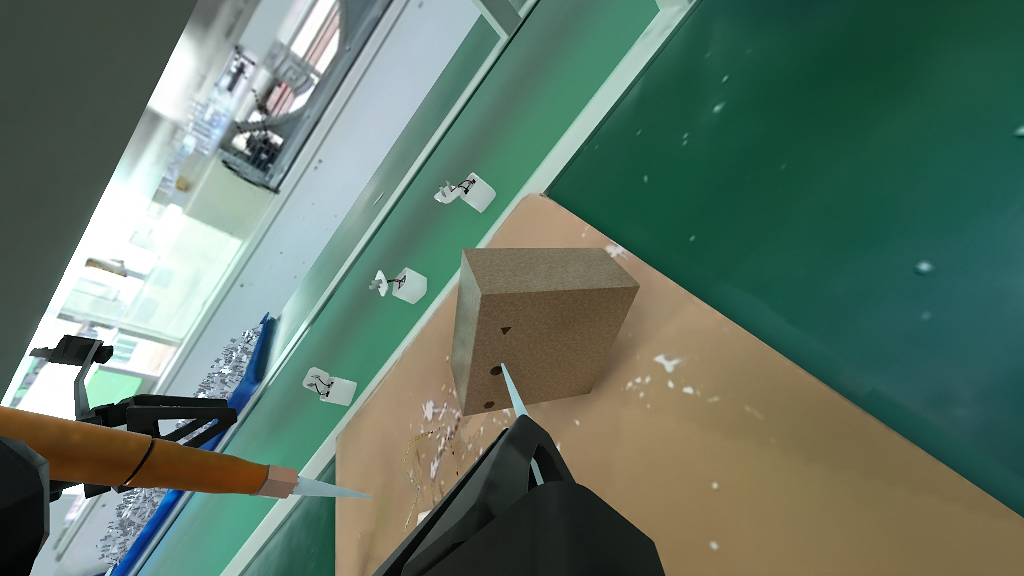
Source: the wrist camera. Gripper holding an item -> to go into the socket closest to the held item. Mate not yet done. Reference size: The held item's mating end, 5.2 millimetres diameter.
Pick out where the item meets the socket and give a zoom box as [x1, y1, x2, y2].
[450, 330, 550, 430]
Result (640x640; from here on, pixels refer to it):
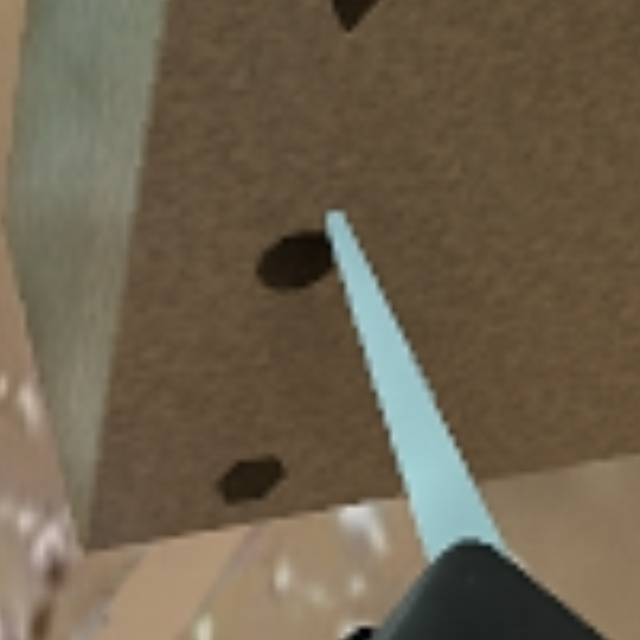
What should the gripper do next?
Move the item 4 mm left and 7 mm away from the camera. Then guide it straight in.
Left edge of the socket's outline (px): x=256, y=278
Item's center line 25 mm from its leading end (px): x=446, y=505
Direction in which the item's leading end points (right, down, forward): [-0.31, -0.58, 0.75]
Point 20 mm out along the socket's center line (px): x=378, y=480
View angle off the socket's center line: 53°
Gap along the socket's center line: 3 mm
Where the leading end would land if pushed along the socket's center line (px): x=322, y=187
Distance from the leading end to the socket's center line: 8 mm
